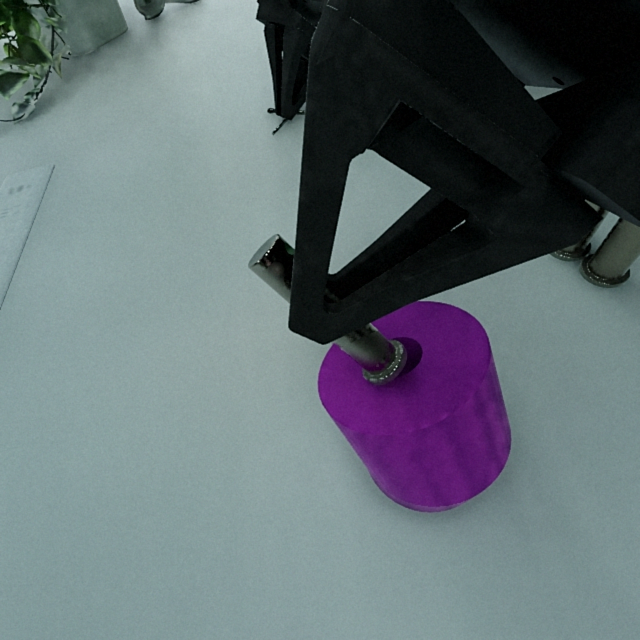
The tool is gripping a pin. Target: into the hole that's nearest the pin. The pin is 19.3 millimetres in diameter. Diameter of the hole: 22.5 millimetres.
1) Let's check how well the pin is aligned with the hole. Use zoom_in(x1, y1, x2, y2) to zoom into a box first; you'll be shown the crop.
zoom_in(200, 160, 490, 450)
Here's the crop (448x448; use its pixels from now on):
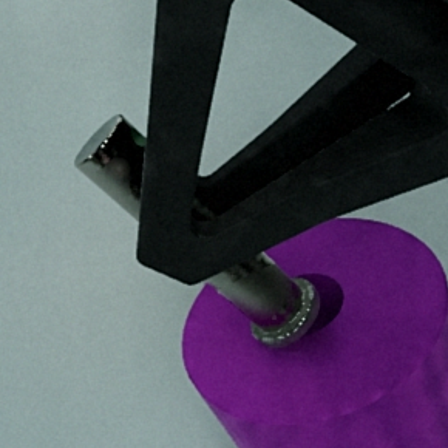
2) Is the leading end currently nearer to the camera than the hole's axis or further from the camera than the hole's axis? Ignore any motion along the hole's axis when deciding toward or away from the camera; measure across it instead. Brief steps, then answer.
Leading end at (288,315), hole at (301,303)
Gap along the axis ≈ 4.8 mm
Pushed straight in, it lands at (294,328)
Its miss has a component of 19.5 px nearer to the camera
Scale that way ≈ 2.72 px/mm
Offset = 19.5 / 2.72 = 7.2 mm
Answer: nearer
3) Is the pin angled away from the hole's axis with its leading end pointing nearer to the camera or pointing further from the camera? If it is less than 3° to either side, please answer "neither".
nearer
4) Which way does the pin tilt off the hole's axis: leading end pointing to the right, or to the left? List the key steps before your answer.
Leading end at (288,315)
50 mm back along its center line: (147,186)
If it were straight, that would be at (207,152)
The difference has a component of 70.3 px to the left
At about 4.82 px/mm, that's 70.3 / 4.82 = 14.6 mm
Its back end leans asin(14.6 / 50) = 17° that way, so its leading end points to the right
Answer: right
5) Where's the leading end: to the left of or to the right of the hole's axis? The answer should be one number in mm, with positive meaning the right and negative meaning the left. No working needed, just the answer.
-4.3
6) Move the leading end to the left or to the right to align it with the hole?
right
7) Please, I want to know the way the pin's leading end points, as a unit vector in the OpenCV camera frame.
[0.68, 0.60, 0.42]
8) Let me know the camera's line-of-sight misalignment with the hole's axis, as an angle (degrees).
47°
